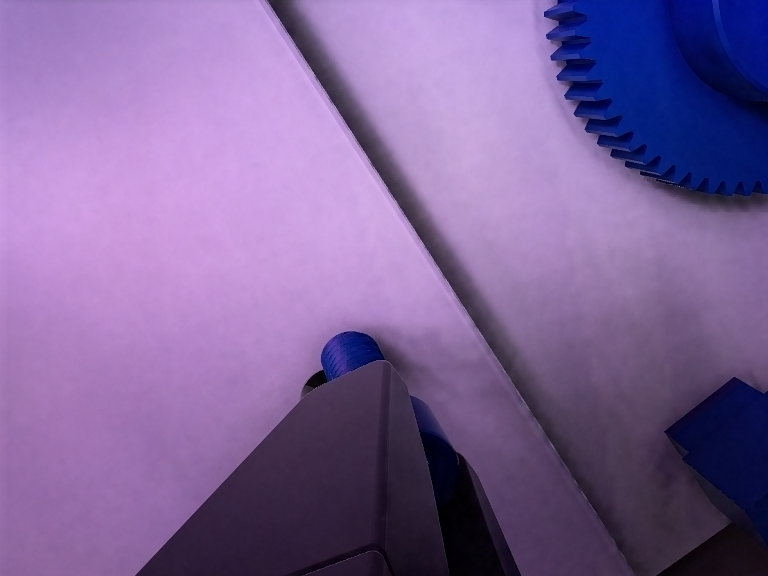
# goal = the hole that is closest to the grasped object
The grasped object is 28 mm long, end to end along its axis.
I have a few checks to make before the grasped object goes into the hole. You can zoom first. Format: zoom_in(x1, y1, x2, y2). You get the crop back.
zoom_in(180, 230, 450, 500)
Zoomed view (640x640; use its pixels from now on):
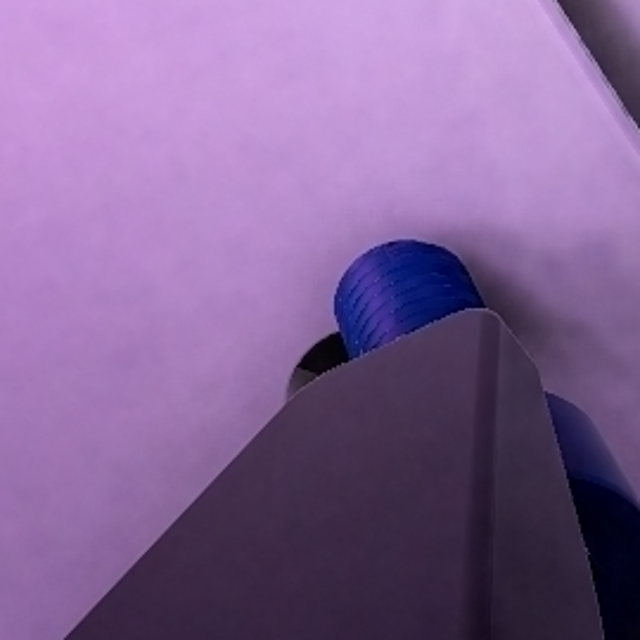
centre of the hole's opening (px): [363, 397]
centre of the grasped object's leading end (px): [402, 297]
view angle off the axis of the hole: 25°
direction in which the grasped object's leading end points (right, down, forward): [-0.25, -0.38, 0.89]
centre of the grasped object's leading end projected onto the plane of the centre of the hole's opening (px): [396, 284]
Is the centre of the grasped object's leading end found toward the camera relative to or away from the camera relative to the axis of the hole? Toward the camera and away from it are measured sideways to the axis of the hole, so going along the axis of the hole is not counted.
toward
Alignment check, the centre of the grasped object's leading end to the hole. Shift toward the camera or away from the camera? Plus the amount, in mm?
away, 6.1 mm
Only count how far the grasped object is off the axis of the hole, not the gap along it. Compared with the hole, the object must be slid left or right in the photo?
Left
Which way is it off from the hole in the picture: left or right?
Right
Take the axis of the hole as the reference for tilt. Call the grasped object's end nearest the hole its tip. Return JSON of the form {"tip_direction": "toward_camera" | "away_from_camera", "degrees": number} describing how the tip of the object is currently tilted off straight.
{"tip_direction": "toward_camera", "degrees": 7}
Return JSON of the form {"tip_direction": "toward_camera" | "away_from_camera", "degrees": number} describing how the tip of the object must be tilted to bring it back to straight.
{"tip_direction": "away_from_camera", "degrees": 7}
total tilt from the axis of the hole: 8°
